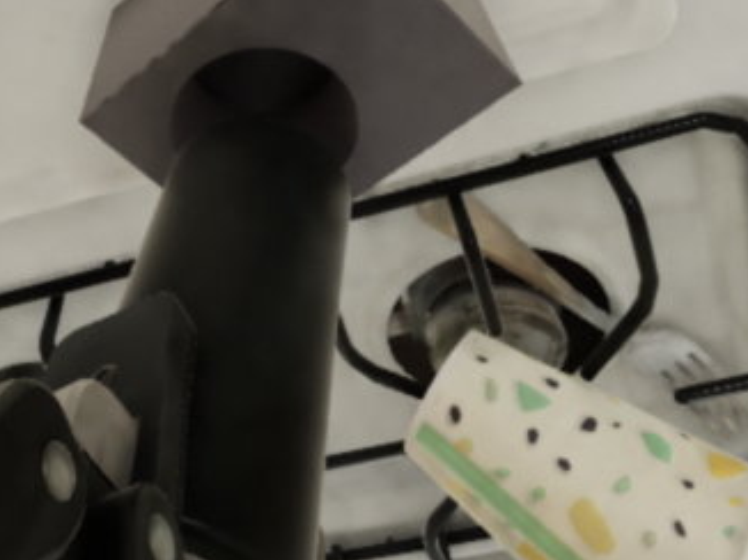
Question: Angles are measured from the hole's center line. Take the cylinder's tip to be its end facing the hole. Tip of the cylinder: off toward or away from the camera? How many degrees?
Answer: Away, 5°
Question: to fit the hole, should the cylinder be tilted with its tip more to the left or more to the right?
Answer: left
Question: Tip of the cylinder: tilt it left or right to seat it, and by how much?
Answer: Left by 9°
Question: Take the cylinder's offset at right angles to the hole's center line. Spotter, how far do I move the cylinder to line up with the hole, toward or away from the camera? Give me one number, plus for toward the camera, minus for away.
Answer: +7.2 mm
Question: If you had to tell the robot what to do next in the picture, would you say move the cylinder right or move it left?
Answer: I'd say move it right.
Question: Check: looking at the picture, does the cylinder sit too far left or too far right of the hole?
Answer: Too far left
